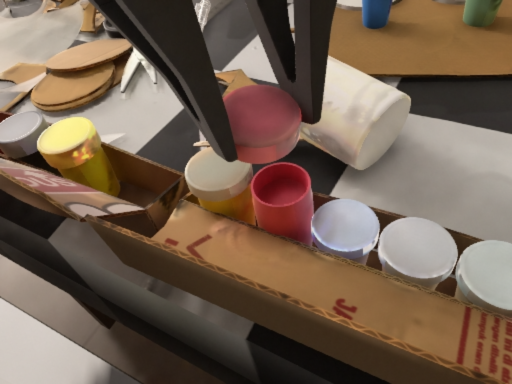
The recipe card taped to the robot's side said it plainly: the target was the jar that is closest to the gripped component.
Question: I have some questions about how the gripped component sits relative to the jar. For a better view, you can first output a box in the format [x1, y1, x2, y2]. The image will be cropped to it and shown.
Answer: [190, 90, 350, 250]
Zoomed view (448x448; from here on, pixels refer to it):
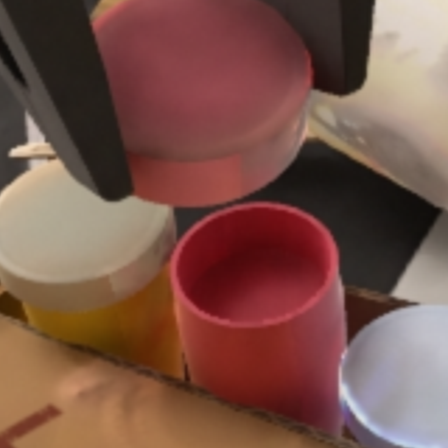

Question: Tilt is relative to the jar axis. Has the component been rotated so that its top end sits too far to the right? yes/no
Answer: yes

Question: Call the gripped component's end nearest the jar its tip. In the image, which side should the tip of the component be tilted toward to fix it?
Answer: Right

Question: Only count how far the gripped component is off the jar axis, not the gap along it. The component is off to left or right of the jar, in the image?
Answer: Left

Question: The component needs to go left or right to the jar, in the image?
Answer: Right

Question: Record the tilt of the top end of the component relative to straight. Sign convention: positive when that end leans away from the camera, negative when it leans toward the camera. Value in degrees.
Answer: -10°

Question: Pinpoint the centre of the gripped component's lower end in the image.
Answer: [191, 115]

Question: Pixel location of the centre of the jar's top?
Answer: [253, 262]

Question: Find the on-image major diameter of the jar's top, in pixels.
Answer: 168 px

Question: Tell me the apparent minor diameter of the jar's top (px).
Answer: 123 px

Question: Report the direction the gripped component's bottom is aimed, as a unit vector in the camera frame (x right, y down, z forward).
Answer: [0.03, 0.54, 0.84]

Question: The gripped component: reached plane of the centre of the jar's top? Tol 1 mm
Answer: no

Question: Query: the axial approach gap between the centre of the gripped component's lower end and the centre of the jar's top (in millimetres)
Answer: 28.2 mm

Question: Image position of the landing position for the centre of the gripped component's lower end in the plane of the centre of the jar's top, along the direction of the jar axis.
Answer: [217, 261]
